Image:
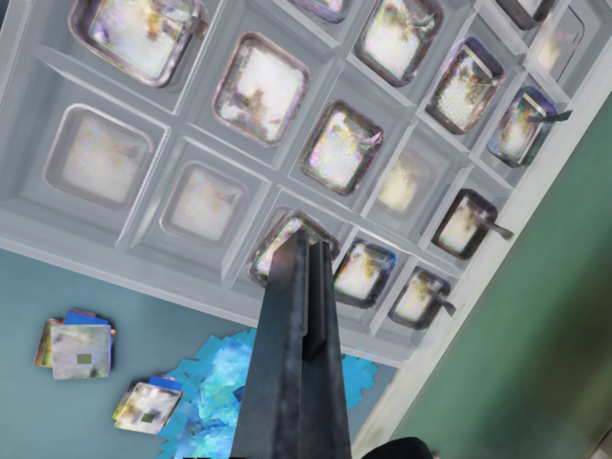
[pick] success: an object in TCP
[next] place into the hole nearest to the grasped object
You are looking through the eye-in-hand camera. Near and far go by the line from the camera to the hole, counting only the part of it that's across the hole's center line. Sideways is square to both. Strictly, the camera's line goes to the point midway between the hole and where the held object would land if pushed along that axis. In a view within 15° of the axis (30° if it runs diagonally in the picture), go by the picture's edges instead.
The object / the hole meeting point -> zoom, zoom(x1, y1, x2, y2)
zoom(180, 120, 410, 350)
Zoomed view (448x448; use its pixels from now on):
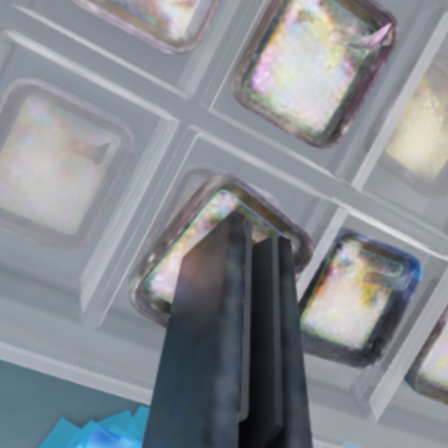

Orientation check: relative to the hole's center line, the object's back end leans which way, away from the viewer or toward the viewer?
Away

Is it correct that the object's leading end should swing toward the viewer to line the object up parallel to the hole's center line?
No

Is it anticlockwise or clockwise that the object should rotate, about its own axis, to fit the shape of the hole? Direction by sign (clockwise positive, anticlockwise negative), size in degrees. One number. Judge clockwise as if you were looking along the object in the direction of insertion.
-11

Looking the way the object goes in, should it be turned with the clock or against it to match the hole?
Against it

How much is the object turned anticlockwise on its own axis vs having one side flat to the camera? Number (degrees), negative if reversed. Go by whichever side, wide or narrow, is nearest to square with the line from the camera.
+22
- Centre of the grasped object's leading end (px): x=218, y=259
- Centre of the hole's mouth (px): x=222, y=263
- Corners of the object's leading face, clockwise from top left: x=218, y=160, x=311, y=235, x=218, y=345, x=116, y=286
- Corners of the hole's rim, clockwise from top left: x=200, y=127, x=340, y=202, x=240, y=379, x=96, y=328
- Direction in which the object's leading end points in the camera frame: [-0.30, -0.33, 0.90]
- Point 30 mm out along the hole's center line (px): x=246, y=306
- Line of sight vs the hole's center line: 24°
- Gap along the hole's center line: 3.0 mm
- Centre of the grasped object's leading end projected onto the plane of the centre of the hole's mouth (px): x=216, y=256
